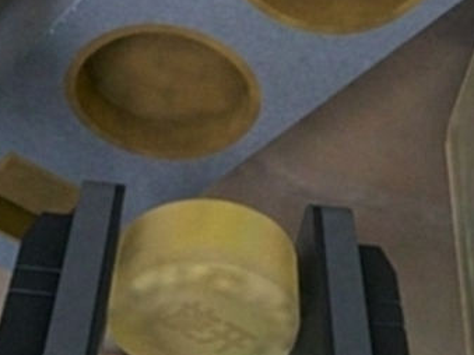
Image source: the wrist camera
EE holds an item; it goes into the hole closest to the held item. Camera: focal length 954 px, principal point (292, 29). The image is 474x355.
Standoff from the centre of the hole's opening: 35.4 mm

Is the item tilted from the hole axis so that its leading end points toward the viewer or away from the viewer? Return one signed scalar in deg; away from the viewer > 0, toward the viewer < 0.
4

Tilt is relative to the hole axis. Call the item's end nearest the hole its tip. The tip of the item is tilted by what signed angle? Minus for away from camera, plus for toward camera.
-4°
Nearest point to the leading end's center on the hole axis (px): (136, 249)
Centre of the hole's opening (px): (163, 96)
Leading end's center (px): (205, 256)
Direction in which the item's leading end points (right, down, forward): [-0.01, -0.60, 0.80]
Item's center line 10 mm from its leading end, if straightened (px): (200, 310)
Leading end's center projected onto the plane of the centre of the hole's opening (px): (221, 103)
